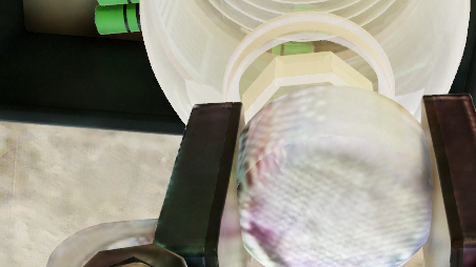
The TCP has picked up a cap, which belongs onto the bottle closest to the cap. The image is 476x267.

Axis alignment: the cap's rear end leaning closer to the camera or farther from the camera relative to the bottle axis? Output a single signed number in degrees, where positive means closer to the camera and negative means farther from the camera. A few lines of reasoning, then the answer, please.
If it were straight, the cap would be seen about 31° from end-on
It's seen about 40° from end-on
Its rear end leans 40 - 31 = 9° farther from the camera, so its leading end points closer to the camera
So: -9
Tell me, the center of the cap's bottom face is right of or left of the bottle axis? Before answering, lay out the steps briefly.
Leading end at (332, 165), bottle at (310, 135)
Gap along the axis ≈ 14.7 mm
Pushed straight on, it lands at (328, 114)
Its miss has a component of 19.4 px right
Scale that way ≈ 6.72 px/mm
Offset = 19.4 / 6.72 = 2.9 mm
So: Right
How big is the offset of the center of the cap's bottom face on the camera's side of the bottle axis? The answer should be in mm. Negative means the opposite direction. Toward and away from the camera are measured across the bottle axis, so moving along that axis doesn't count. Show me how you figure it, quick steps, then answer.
Leading end at (332, 165), bottle at (310, 135)
Gap along the axis ≈ 14.7 mm
Pushed straight on, it lands at (328, 114)
Its miss has a component of 19.8 px closer to the camera
Scale that way ≈ 5.91 px/mm
Offset = 19.8 / 5.91 = 3.4 mm
So: +3.4
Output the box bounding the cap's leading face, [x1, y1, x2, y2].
[232, 84, 432, 236]
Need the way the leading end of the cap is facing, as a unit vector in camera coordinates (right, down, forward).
[-0.01, -0.63, 0.78]
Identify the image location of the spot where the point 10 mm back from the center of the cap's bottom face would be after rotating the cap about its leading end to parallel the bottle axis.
(335, 205)
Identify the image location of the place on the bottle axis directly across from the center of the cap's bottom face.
(312, 187)
